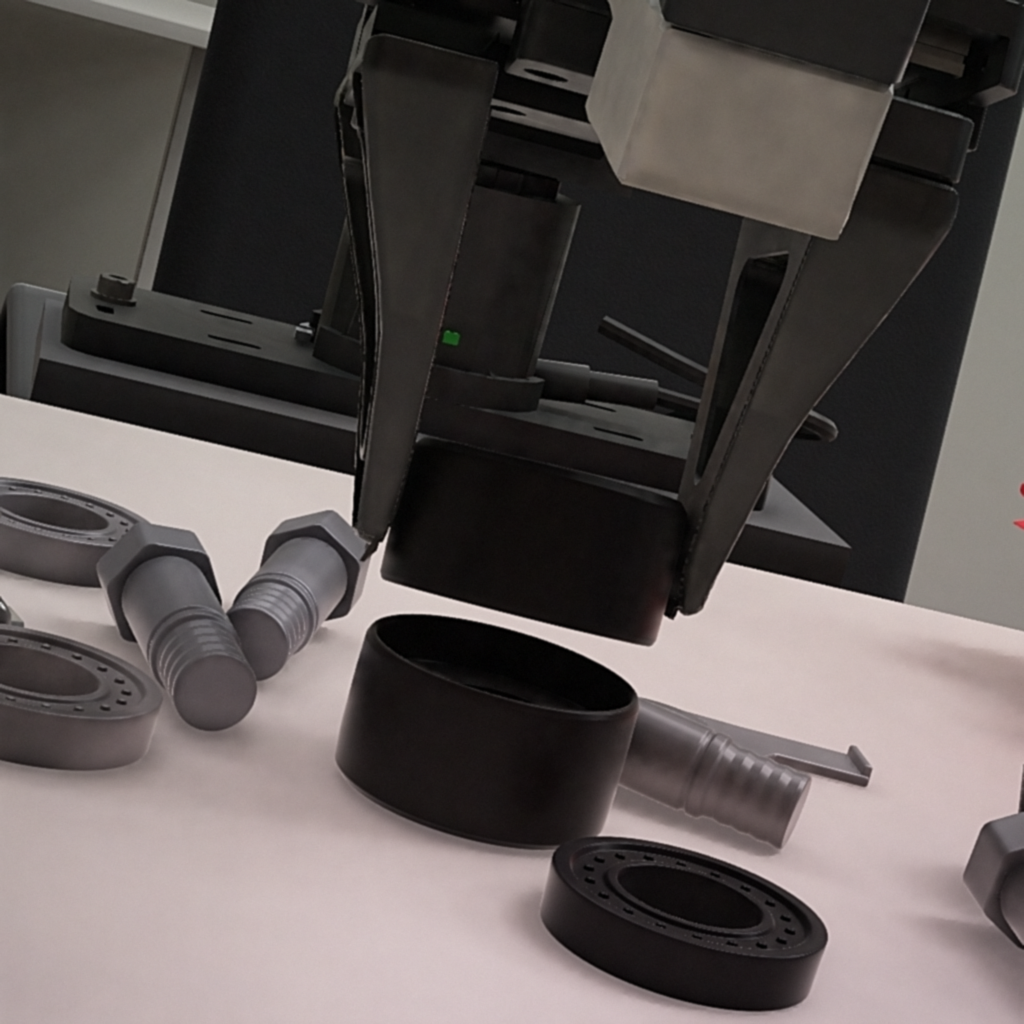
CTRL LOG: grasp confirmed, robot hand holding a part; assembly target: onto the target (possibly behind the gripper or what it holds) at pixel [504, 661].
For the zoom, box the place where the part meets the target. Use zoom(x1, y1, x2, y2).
zoom(240, 380, 750, 890)
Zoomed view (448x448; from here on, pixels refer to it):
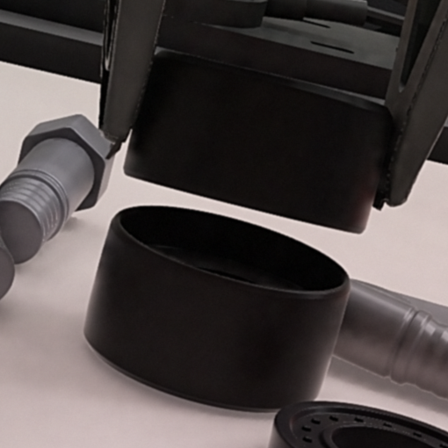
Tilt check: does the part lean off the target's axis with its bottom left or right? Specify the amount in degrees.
right, 1°
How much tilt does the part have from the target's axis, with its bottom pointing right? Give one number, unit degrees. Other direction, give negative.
+1
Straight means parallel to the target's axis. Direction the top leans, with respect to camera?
Away from the camera.
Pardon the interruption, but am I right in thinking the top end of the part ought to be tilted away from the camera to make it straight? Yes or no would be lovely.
No
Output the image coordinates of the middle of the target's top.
(232, 246)
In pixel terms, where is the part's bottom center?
(242, 204)
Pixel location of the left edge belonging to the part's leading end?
(121, 174)
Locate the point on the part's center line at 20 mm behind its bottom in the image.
(269, 96)
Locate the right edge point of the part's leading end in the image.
(364, 235)
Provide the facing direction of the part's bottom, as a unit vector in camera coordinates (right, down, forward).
[-0.24, 0.97, -0.02]
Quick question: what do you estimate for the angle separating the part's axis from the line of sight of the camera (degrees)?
89°
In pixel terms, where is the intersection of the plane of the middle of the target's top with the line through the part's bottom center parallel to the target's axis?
(230, 246)
